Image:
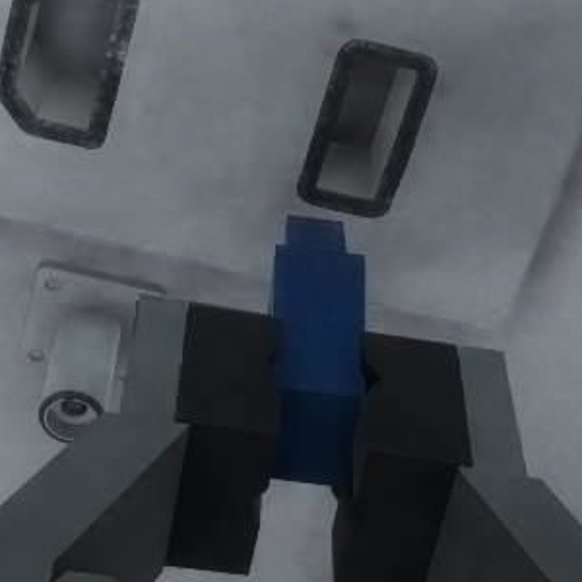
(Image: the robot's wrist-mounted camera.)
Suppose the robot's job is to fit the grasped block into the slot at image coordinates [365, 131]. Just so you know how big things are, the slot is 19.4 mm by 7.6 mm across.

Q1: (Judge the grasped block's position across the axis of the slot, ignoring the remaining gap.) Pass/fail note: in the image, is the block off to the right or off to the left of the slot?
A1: Off to the left

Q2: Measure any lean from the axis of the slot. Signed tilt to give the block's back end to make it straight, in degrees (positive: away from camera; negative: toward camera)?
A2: +11°

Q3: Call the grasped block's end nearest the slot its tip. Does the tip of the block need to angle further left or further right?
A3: Further right

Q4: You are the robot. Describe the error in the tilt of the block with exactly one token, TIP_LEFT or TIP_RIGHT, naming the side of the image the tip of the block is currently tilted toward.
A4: TIP_LEFT

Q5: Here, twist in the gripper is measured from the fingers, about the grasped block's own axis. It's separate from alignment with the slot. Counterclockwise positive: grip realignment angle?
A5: -2°

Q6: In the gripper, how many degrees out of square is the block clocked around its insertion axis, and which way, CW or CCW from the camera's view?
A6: 2° CCW

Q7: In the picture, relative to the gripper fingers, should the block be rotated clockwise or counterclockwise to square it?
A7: It should be rotated clockwise.

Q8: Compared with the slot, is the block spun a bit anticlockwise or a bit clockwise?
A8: anticlockwise

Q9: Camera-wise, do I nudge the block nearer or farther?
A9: nearer

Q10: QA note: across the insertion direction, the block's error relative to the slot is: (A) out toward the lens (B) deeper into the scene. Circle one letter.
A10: B
